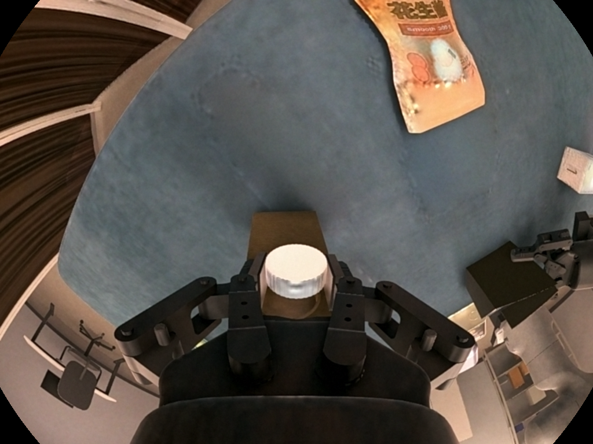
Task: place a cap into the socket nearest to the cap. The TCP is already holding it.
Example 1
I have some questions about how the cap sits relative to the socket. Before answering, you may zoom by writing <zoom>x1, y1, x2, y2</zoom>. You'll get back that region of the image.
<zoom>220, 230, 360, 370</zoom>
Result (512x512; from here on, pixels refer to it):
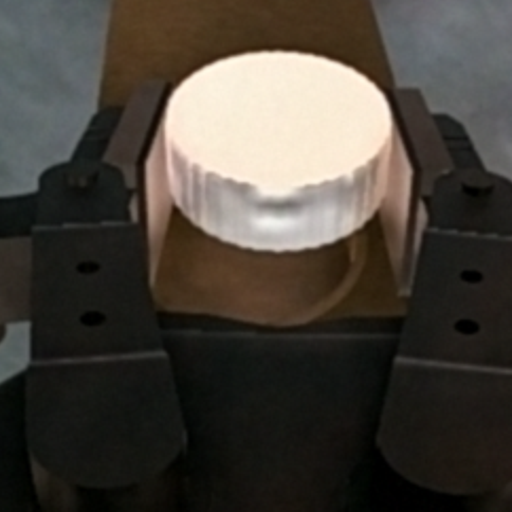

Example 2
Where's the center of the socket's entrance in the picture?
x=247, y=235

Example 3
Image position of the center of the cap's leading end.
x=277, y=173

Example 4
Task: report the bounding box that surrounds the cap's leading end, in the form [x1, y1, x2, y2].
[168, 108, 386, 252]

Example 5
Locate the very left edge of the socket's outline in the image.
x=140, y=232

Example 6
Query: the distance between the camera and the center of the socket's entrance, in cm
16.0 cm

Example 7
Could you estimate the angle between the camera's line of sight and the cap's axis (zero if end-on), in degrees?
49°

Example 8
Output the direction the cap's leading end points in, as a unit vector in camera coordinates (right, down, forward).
[-0.02, 0.89, 0.46]

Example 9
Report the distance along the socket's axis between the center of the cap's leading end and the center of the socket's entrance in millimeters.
11.9 mm

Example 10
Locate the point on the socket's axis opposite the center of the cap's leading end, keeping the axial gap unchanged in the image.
x=247, y=192

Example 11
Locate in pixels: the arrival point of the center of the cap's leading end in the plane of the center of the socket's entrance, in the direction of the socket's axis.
x=276, y=216

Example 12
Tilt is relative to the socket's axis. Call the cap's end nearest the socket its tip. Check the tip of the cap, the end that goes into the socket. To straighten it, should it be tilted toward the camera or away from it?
Away from it

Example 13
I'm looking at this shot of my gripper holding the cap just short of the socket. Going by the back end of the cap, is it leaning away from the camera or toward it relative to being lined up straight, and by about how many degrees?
Away from the camera, 5°

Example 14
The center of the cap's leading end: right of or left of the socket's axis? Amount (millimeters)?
Right, 5.3 mm

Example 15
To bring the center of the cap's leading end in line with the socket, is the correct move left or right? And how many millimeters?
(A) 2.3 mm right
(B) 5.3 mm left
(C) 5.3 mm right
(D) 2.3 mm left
B

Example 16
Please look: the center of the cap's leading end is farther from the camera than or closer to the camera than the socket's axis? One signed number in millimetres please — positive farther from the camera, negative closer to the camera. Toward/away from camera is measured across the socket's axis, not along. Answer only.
4.7

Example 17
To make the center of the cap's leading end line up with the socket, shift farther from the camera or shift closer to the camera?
Closer
